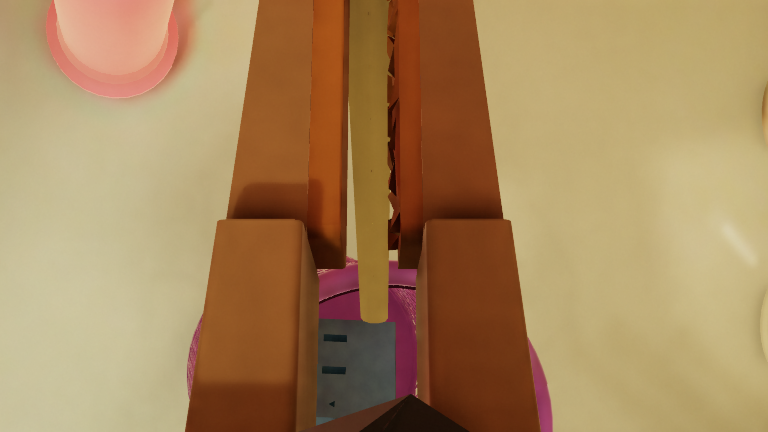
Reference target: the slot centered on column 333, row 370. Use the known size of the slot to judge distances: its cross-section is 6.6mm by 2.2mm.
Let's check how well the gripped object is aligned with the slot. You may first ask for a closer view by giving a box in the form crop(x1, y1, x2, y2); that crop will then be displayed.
crop(210, 172, 470, 432)
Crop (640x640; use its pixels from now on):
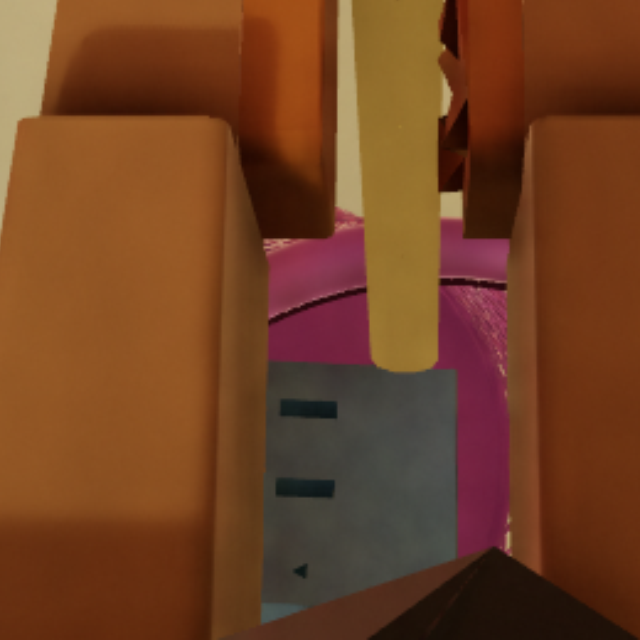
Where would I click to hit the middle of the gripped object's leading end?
[404, 365]
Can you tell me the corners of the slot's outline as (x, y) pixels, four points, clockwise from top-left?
[276, 477], [334, 480], [334, 498], [275, 495]
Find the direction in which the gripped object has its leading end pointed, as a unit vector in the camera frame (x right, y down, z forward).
[0.00, 0.52, 0.86]
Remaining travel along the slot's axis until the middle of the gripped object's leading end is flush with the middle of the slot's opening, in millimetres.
53.1 mm
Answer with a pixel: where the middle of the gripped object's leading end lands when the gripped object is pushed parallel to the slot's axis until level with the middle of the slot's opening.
[364, 587]
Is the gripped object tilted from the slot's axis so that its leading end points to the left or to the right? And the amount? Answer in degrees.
5° right
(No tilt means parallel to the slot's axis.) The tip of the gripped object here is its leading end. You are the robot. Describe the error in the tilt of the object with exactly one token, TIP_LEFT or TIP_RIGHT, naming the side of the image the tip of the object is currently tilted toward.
TIP_RIGHT
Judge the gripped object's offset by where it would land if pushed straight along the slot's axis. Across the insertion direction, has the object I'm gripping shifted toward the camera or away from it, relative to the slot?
It has shifted toward the camera.
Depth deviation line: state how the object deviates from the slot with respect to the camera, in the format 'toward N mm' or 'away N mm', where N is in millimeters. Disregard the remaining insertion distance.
toward 10.6 mm
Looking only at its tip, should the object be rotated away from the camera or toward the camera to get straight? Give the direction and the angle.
Toward the camera, 4°
